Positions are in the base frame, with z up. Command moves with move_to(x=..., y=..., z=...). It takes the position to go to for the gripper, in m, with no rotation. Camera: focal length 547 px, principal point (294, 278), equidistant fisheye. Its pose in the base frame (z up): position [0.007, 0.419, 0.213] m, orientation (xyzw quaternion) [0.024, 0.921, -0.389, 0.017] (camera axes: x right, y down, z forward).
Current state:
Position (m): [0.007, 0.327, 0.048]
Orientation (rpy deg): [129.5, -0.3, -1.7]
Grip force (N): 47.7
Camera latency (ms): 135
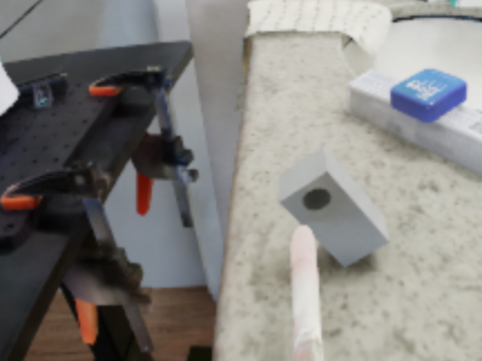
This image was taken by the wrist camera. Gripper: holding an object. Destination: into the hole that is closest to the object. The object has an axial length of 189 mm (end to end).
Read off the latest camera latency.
135 ms
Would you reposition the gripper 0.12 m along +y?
move_to(x=0.007, y=0.447, z=0.048)
